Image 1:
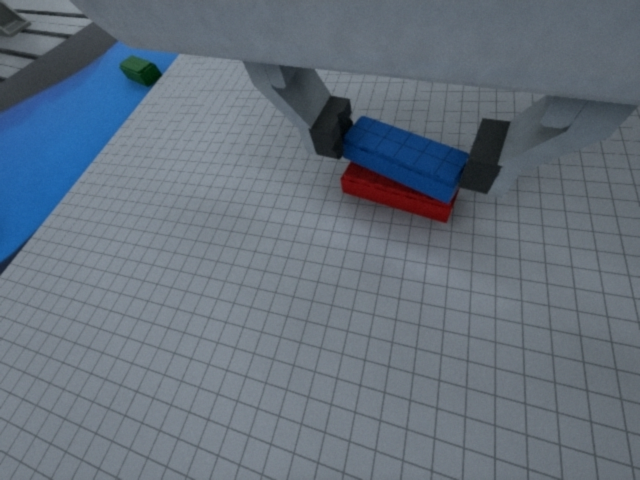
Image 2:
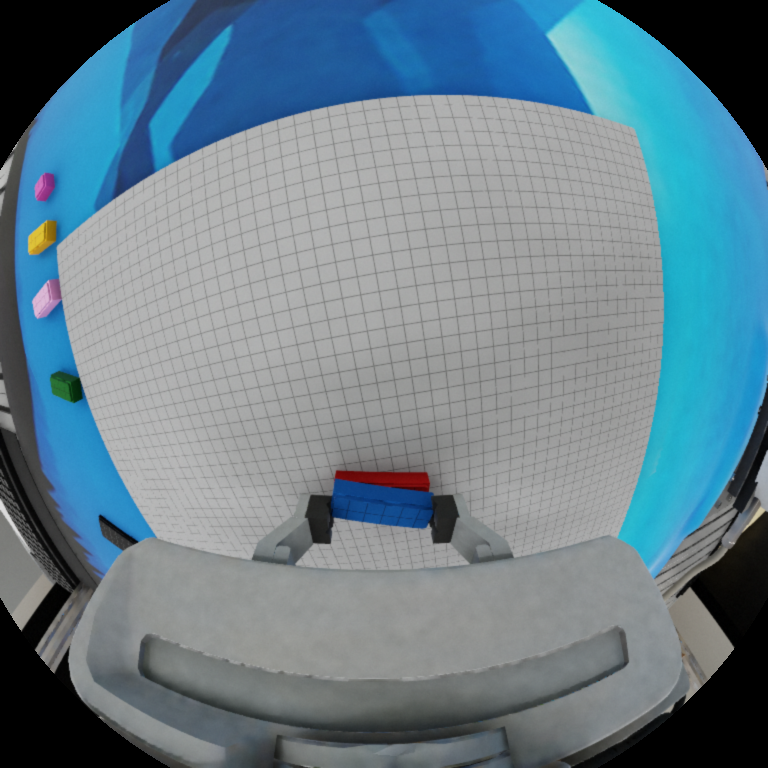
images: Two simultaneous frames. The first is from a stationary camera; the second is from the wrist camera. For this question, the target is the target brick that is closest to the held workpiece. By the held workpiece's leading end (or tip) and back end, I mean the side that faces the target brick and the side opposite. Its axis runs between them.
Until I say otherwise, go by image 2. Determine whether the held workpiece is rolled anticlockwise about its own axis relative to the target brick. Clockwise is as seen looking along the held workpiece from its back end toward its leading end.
no

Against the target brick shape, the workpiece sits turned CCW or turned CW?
CW

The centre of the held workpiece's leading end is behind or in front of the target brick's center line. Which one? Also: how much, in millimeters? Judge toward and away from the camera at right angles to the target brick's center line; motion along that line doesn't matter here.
in front, 2.8 mm

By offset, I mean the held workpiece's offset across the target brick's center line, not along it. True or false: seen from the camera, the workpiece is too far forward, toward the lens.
True

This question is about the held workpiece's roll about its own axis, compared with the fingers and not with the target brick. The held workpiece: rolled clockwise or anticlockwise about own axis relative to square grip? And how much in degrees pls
clockwise, 11.5°

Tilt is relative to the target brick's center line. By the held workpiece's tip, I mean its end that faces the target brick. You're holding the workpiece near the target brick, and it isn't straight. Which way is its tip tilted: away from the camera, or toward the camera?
toward

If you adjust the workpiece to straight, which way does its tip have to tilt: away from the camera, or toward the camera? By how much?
Away from the camera, 4.3 degrees

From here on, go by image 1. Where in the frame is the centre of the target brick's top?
[398, 176]

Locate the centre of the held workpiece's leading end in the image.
[401, 164]

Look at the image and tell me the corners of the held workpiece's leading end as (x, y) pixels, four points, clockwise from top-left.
[363, 132], [468, 173], [448, 204], [342, 157]

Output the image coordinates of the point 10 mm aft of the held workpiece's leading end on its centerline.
[402, 147]

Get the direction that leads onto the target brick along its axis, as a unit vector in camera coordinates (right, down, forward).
[0.18, 0.48, 0.86]

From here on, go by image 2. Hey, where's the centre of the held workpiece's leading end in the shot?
[381, 498]

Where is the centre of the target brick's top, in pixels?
[381, 497]

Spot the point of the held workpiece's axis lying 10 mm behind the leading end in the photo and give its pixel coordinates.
[382, 512]

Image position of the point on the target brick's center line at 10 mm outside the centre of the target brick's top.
[382, 510]

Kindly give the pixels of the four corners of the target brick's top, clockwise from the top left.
[335, 485], [428, 486], [425, 507], [336, 506]

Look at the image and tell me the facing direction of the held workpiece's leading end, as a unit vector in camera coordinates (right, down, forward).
[-0.03, -0.38, 0.92]

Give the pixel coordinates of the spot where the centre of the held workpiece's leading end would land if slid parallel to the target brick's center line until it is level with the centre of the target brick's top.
[381, 493]

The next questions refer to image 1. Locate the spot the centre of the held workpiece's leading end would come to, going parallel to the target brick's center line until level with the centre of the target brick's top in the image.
[400, 171]
